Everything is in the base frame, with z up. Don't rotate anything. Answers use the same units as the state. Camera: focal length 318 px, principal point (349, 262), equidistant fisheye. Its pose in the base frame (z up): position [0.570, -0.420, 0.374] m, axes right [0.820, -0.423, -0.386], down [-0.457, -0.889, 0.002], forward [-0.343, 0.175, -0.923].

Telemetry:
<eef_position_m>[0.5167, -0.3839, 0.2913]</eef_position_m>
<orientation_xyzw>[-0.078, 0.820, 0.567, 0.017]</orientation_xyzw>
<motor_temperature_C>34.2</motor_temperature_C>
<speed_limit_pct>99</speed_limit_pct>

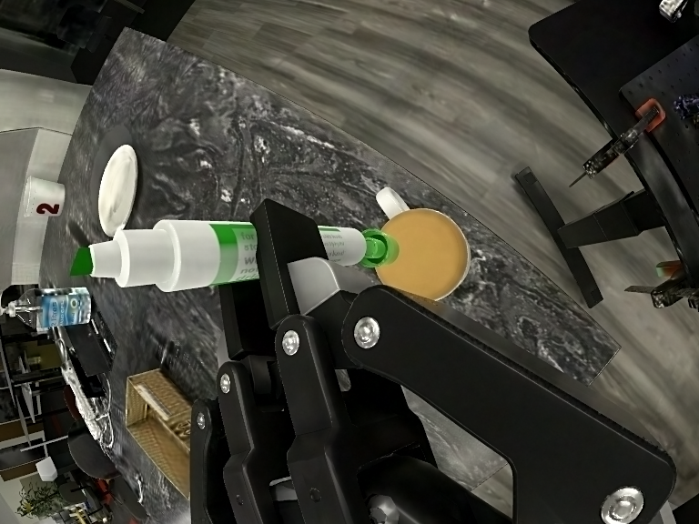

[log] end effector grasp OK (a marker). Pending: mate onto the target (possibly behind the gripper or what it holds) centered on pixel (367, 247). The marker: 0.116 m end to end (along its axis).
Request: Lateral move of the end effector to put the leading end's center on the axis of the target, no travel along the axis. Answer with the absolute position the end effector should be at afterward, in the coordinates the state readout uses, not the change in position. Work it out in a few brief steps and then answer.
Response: Now at [0.5167, -0.3839, 0.2913]
Move by [0.0059, -0.0036, 0.0000]
x: 0.5167 + 0.0059 = 0.5226
y: -0.3839 - 0.0036 = -0.3875
z: 0.2913 + 0.0000 = 0.2913
So: [0.5226, -0.3875, 0.2913]
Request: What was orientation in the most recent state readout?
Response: [-0.078, 0.820, 0.567, 0.017]
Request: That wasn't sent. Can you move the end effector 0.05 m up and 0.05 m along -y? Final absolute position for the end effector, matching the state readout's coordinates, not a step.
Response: [0.5167, -0.4339, 0.3413]
